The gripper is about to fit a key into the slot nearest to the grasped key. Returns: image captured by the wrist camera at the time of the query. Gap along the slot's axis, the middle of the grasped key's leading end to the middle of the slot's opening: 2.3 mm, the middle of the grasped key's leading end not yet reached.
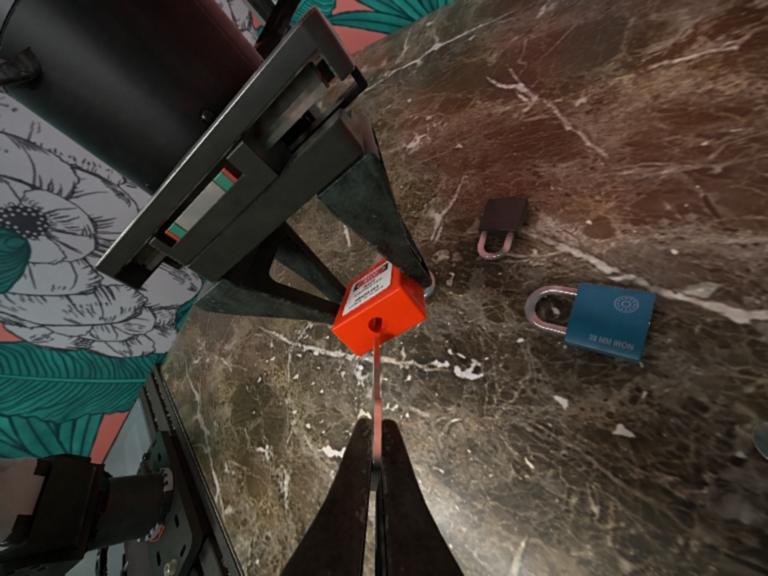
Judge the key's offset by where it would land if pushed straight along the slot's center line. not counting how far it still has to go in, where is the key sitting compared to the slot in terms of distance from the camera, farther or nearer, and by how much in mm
farther, 6 mm
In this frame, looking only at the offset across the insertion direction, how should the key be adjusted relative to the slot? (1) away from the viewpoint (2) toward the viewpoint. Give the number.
2
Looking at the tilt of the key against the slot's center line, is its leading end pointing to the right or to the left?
Left
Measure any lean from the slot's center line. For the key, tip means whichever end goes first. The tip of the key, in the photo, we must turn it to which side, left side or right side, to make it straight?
right
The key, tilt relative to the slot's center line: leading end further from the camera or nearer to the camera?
Nearer
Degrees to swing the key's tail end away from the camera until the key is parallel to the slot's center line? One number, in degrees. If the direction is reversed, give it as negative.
-3
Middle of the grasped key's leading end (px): x=376, y=338
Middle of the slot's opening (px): x=377, y=325
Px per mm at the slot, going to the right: 2.3
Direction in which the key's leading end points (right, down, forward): [-0.01, -0.53, 0.85]
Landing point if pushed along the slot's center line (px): x=377, y=335
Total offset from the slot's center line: 6 mm
